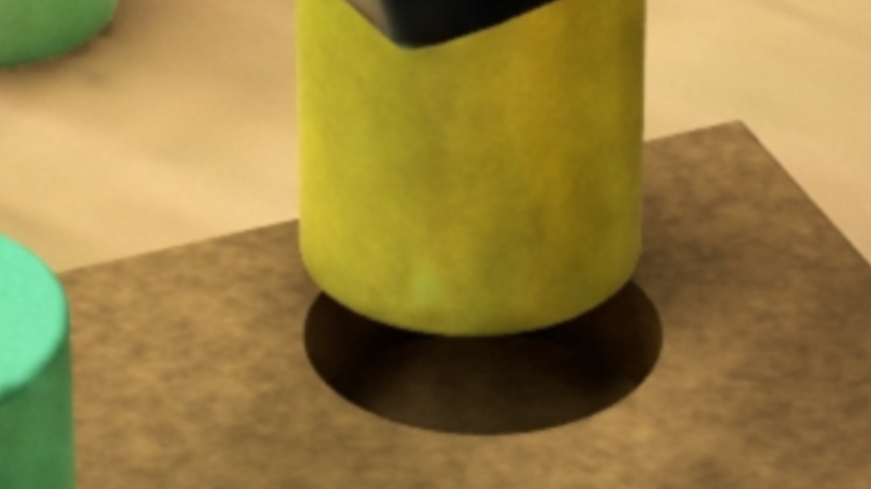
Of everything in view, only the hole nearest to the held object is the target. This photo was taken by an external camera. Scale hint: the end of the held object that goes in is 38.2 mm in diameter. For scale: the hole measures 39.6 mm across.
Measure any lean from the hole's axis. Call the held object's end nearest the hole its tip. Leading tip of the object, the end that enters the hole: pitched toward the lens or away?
Toward the lens
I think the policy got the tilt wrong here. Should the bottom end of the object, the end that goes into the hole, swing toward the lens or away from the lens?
away
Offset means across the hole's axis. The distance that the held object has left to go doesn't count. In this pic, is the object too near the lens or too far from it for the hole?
Too far
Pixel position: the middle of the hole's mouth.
(483, 333)
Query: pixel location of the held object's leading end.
(470, 250)
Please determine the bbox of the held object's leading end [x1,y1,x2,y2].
[299, 164, 640, 340]
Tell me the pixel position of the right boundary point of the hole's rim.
(663, 335)
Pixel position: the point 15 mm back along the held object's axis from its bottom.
(471, 134)
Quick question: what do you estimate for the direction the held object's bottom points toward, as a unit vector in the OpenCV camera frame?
[-0.01, 0.85, 0.53]
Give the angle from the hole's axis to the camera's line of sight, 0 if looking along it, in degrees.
56
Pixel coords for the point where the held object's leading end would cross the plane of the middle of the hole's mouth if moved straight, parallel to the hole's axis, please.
(470, 268)
